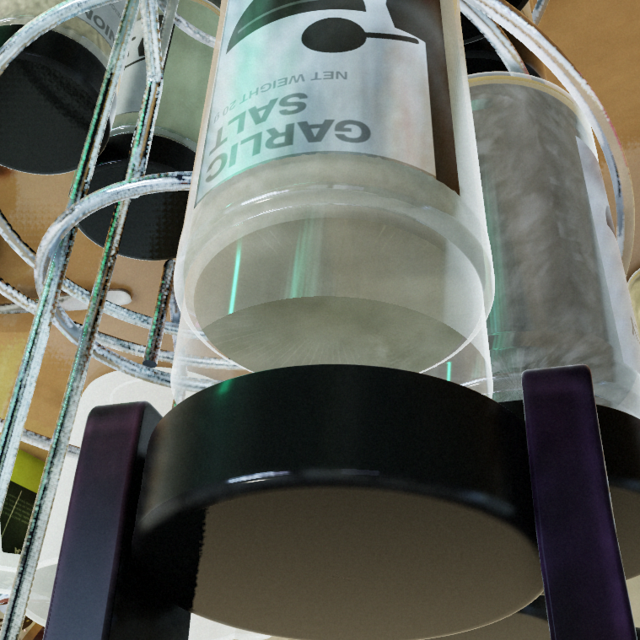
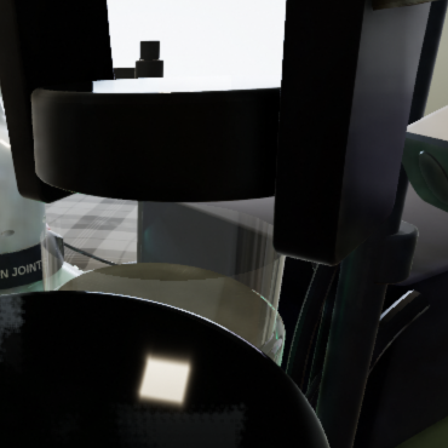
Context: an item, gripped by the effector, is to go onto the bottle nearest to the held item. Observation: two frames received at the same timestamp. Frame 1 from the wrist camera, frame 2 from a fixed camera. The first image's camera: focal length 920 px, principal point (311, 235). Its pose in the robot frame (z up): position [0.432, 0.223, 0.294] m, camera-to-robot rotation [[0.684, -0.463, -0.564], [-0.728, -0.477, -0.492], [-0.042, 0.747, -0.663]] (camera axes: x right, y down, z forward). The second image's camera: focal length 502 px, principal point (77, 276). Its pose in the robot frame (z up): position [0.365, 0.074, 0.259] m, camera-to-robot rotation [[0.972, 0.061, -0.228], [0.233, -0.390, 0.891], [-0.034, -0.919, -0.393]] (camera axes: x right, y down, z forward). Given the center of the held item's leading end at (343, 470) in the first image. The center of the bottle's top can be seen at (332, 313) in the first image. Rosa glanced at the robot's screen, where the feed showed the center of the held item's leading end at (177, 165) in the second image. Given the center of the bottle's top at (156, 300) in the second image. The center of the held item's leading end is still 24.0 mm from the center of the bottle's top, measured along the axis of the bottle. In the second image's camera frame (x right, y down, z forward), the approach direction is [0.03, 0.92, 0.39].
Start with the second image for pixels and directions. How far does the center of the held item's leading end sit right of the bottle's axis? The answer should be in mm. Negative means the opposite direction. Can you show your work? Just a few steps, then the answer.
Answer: Leading end at (177, 165), bottle at (156, 300)
Gap along the axis ≈ 24.0 mm
Pushed straight on, it lands at (171, 301)
Its miss has a component of 15.8 px right
Scale that way ≈ 5.7 px/mm
Offset = 15.8 / 5.7 = 2.8 mm
Answer: +2.8

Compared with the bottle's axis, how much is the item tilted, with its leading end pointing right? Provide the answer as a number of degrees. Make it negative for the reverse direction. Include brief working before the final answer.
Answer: Leading end at (177, 165)
10 mm back along its center line: (180, 99)
If it were straight, that would be at (180, 99)
The difference has a component of 0.3 px left
At about 6.77 px/mm, that's 0.3 / 6.77 = 0.0 mm
Its rear end leans asin(0.0 / 10) = 0° that way
Answer: 0
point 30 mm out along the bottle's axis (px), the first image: (325, 527)
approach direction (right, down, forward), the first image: [0.04, -0.75, 0.66]
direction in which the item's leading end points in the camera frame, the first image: [0.04, -0.75, 0.66]
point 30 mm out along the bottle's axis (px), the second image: (161, 126)
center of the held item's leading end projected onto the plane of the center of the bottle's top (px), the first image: (346, 305)

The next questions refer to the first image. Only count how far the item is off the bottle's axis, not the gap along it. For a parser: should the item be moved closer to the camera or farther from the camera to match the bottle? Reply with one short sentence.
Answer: It should be moved farther from the camera.

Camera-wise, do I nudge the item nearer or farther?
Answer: farther

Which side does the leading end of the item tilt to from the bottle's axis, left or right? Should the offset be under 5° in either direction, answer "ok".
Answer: ok
